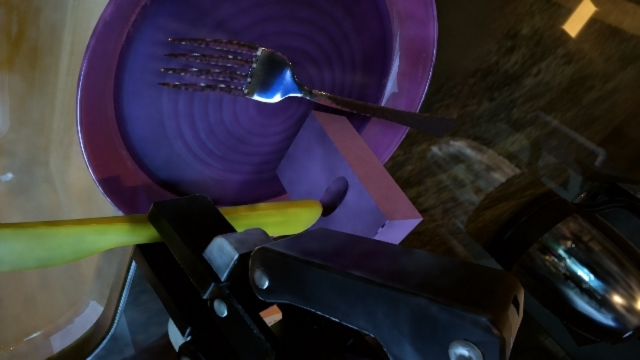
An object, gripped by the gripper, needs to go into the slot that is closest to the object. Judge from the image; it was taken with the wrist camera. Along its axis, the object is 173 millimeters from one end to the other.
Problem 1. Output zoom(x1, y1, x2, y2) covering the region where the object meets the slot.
zoom(180, 110, 390, 320)
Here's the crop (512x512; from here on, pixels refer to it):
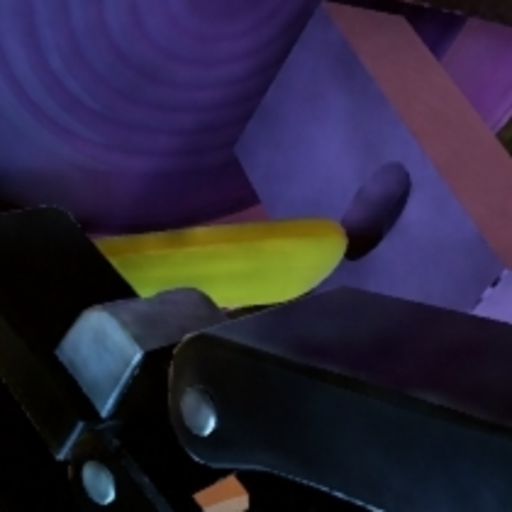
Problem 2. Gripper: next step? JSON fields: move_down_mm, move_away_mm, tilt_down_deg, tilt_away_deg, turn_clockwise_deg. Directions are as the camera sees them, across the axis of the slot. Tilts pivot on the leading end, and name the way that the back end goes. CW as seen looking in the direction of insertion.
{"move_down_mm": -9.6, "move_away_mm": -1.8, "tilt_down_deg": -1, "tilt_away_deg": 6, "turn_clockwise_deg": 0}
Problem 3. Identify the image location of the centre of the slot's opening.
(372, 211)
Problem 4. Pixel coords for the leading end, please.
(333, 258)
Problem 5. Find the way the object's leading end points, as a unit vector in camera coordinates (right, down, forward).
[0.68, 0.02, 0.73]
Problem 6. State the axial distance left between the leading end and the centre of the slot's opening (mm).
9.7 mm
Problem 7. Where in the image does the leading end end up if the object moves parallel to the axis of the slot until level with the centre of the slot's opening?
(368, 256)
